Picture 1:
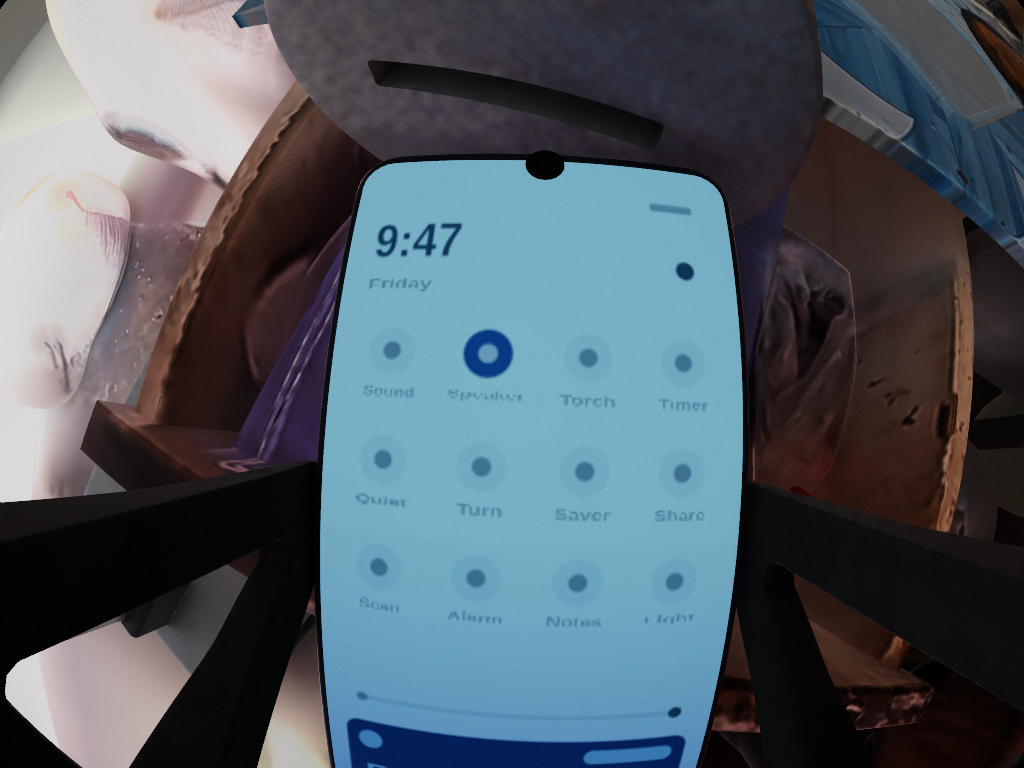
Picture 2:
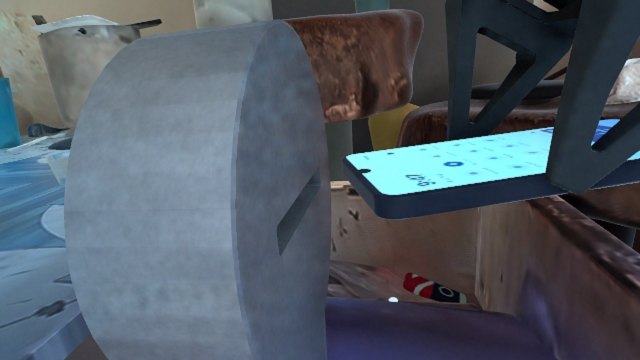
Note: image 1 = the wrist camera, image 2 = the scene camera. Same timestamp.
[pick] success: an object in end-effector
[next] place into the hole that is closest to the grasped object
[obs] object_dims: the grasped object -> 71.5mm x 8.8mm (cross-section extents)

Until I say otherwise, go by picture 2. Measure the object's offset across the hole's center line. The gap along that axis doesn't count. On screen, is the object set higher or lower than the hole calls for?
higher
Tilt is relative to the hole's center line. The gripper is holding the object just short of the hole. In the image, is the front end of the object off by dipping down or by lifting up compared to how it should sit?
down
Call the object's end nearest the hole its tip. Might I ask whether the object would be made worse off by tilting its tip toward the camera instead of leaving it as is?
Yes
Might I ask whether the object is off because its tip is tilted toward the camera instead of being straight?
Yes
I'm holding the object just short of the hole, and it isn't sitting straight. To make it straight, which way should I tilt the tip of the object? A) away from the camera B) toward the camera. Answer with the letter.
A
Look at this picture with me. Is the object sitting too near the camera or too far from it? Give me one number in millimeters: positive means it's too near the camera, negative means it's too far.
-14 mm
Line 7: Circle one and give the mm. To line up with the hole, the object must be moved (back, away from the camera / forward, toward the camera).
Forward, toward the camera, 14 mm
